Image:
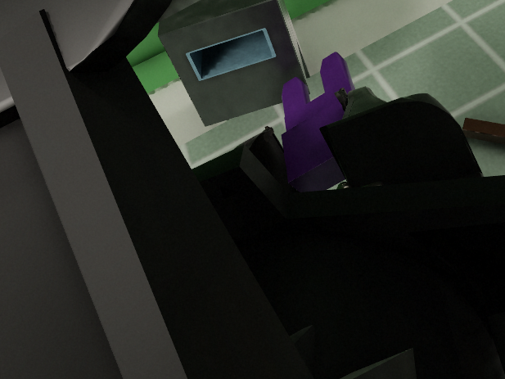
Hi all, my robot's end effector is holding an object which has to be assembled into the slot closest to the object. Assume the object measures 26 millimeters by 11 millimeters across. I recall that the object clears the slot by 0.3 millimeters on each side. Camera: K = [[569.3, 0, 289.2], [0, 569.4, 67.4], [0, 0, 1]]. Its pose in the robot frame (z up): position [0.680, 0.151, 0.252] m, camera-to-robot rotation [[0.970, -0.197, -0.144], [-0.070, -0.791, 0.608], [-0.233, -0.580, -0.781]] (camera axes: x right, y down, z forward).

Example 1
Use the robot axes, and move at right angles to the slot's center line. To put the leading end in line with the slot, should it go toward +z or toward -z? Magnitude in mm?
13 mm +z
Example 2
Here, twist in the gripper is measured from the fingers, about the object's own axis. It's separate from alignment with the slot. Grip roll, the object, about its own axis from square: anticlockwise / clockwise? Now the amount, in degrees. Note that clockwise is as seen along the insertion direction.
8.5° anticlockwise
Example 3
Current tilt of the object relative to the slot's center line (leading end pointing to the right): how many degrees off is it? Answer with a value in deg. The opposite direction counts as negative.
1.4
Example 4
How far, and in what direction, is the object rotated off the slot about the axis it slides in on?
20.2 degrees counterclockwise
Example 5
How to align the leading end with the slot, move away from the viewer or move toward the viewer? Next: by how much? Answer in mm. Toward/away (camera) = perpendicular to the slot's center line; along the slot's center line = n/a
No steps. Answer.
10 mm toward
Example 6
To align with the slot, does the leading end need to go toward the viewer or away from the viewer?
Toward
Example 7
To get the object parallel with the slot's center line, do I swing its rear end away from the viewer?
No
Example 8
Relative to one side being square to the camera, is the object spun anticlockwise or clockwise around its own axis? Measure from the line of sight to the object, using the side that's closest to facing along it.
Anticlockwise
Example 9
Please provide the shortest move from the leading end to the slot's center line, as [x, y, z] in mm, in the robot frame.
[-25.2, 0.3, 13.1]
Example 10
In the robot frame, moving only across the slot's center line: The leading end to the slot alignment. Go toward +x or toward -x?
-x
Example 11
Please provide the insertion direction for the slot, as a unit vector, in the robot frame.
[-0.13, 0.95, -0.27]
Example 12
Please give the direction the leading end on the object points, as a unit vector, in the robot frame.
[-0.10, 0.97, -0.22]
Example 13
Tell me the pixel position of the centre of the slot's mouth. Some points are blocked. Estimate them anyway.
(231, 55)
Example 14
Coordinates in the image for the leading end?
(311, 70)
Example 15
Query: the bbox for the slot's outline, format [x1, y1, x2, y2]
[189, 30, 272, 79]
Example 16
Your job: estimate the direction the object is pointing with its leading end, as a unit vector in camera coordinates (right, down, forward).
[-0.11, -0.62, 0.77]
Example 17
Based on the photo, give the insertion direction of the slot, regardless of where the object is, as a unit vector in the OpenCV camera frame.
[-0.13, -0.57, 0.81]
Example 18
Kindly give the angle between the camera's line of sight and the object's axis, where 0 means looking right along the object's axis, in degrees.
40.0
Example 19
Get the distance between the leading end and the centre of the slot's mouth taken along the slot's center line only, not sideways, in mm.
4
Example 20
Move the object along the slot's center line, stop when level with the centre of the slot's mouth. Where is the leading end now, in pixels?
(309, 63)
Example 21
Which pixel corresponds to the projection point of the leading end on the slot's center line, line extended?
(232, 61)
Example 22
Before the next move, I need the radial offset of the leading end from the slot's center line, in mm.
28
